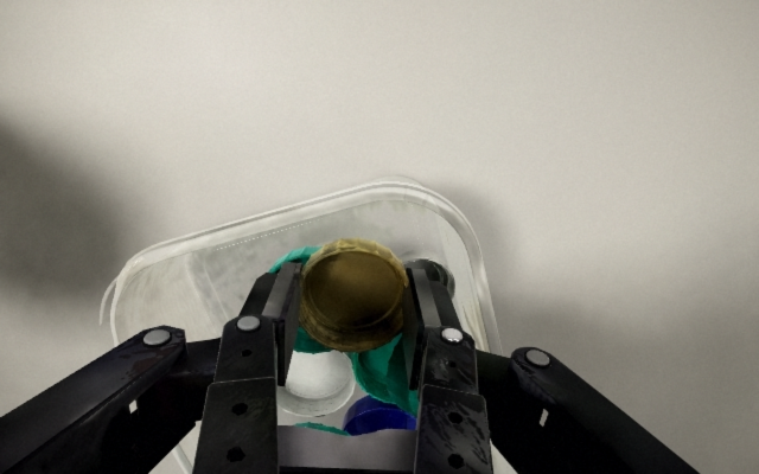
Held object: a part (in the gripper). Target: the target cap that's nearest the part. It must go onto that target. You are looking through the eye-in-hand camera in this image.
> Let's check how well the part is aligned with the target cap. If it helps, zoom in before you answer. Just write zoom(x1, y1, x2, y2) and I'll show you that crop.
zoom(160, 104, 530, 474)
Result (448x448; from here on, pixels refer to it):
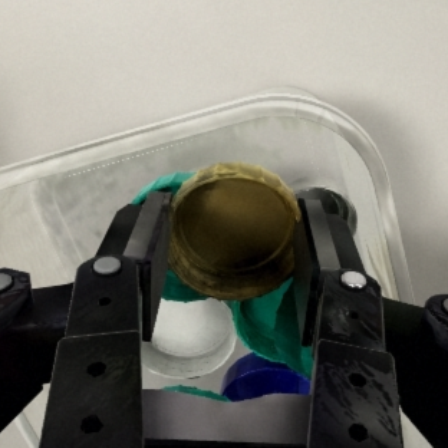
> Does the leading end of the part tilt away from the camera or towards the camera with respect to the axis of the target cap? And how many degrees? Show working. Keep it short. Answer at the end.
Leading end at [235, 221]
10 mm back along its center line: [234, 239]
If it were straight, that would be at [234, 237]
The difference has a component of 2.0 px away from the camera
At about 3.25 px/mm, that's 2.0 / 3.25 = 0.6 mm
Its tail end leans asin(0.6 / 10) = 3° that way, so its leading end points towards the camera
So: 3° towards
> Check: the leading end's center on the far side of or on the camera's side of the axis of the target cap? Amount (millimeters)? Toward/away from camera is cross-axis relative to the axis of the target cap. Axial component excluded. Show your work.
Leading end at [235, 221], target cap at [183, 244]
Gap along the axis ≈ 1.8 mm
Pushed straight on, it lands at [235, 219]
Its miss has a component of 32.5 px towards the camera
Scale that way ≈ 2.99 px/mm
Offset = 32.5 / 2.99 = 10.9 mm
So: 10.9 mm to the camera's side
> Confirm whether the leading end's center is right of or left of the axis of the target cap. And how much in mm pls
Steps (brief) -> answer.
Leading end at [235, 221], target cap at [183, 244]
Gap along the axis ≈ 1.8 mm
Pushed straight on, it lands at [235, 219]
Its miss has a component of 47.2 px right
Scale that way ≈ 3.31 px/mm
Offset = 47.2 / 3.31 = 14.3 mm
So: 14.3 mm right
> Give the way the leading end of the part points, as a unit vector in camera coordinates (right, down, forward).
[-0.04, -0.36, 0.93]
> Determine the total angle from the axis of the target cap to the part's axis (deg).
3
